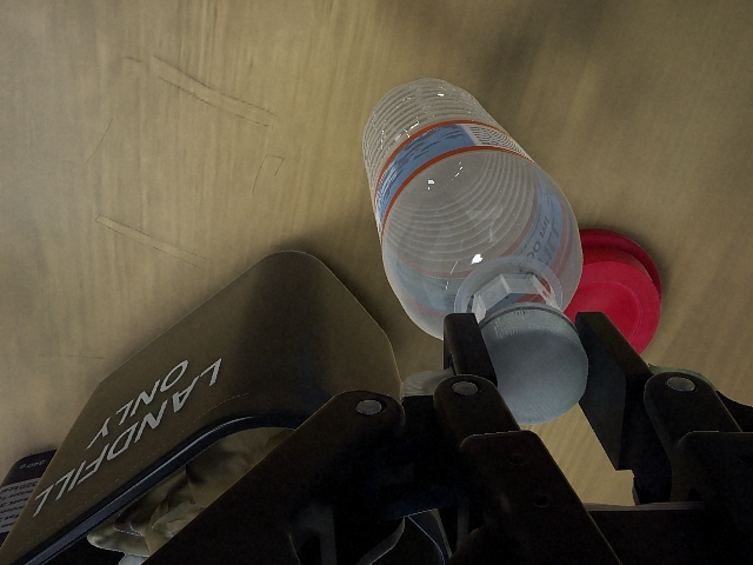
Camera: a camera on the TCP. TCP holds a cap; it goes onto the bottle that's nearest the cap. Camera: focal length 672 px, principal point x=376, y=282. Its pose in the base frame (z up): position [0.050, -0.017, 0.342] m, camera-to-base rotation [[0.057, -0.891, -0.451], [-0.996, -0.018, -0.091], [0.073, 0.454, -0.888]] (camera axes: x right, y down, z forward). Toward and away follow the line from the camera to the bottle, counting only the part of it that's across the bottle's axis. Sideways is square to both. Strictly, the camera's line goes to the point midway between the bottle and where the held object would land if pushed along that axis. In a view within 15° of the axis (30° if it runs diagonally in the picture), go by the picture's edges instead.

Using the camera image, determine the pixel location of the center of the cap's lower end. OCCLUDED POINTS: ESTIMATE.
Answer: x=522, y=352

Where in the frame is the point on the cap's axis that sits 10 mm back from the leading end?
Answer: x=530, y=374

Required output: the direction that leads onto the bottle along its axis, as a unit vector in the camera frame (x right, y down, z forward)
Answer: [-0.07, -0.45, 0.89]

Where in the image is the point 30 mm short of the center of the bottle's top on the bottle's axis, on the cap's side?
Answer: x=553, y=392

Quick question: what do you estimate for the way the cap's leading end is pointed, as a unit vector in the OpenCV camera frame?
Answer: [0.01, -0.43, 0.90]

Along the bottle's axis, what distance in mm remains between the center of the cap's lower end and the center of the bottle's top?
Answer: 11.4 mm

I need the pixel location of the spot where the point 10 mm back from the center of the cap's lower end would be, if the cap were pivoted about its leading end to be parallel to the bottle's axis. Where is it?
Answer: x=533, y=375

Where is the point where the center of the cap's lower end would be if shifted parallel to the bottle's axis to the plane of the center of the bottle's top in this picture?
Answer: x=511, y=329

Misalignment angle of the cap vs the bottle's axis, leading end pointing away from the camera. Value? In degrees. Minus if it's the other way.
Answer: 4

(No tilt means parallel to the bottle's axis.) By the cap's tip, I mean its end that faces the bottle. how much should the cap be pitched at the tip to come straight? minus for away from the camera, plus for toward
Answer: +4°

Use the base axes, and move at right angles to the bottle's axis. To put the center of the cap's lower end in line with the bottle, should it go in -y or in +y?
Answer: -y

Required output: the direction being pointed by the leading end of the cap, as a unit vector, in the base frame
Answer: [-0.02, -0.09, -1.00]

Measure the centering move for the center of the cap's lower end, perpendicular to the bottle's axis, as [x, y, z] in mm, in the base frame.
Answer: [1.2, -1.9, 0.0]

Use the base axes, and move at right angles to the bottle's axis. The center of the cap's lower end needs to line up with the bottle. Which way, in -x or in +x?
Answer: +x

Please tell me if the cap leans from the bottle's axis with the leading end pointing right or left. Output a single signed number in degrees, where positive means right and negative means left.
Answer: 4

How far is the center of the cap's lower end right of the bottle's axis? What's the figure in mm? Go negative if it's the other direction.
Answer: -2.3

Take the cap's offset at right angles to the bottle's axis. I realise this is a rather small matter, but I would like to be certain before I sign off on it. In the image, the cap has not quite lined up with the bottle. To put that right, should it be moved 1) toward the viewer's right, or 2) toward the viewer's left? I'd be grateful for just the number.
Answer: 1

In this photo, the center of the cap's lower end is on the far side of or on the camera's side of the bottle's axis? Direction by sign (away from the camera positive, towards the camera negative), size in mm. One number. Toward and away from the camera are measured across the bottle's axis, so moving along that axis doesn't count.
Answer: 0.0

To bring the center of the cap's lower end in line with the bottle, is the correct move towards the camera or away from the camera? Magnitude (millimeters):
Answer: 0.0 mm
